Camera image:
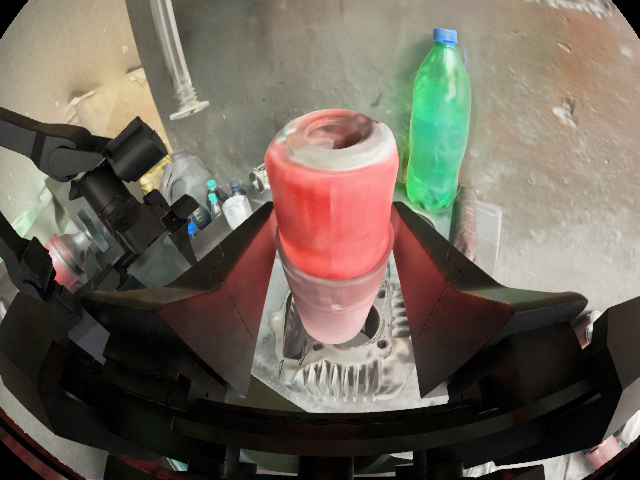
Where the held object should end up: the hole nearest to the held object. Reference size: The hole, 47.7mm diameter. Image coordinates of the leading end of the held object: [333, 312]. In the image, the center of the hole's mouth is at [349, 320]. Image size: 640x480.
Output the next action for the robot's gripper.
Tilt the held object's rear end 4.1 degrees to the left and 10.5 degrees away from the viewer, pivoting on its bottom. Shift the held object 11.9 mm to the right and 7.4 mm away from the viewer. Then push it straight in.
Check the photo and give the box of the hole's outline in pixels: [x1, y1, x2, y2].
[320, 295, 378, 346]
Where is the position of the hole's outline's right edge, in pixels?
[378, 316]
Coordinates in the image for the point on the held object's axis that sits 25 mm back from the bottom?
[333, 299]
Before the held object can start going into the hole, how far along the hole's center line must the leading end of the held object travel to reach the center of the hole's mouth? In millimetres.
28.0 mm
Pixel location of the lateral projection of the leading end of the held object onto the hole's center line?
[348, 302]
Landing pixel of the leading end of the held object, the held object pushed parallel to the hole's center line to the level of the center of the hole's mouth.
[336, 329]
